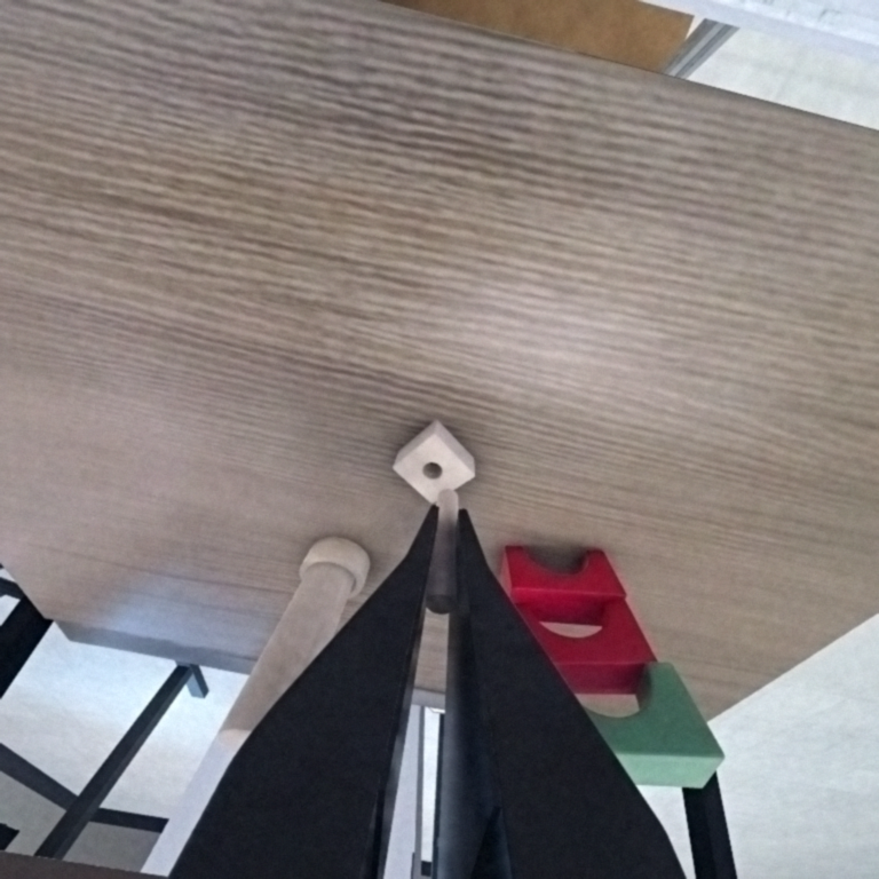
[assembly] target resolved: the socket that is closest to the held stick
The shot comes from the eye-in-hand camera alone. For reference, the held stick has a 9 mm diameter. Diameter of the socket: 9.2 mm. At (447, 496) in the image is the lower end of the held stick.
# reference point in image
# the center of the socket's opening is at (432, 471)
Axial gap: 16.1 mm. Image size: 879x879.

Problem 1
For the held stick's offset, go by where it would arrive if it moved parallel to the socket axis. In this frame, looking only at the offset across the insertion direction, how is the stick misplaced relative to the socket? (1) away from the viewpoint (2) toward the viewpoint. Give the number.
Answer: 1
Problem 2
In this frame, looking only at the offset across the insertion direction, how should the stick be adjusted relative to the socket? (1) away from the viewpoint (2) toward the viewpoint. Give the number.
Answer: 2
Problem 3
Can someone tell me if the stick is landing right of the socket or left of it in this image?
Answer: It's landing right of it.
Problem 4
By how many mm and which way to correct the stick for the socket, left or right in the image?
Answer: 8.4 mm left
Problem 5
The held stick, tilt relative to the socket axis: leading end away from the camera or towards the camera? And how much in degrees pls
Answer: Away, 1°
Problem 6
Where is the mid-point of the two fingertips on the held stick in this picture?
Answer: (448, 520)
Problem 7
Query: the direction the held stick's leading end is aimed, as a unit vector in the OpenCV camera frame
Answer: [0.07, -0.45, 0.89]
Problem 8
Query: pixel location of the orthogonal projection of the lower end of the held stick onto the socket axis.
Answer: (428, 492)
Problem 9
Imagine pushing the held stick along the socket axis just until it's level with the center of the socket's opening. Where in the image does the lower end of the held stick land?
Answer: (449, 475)
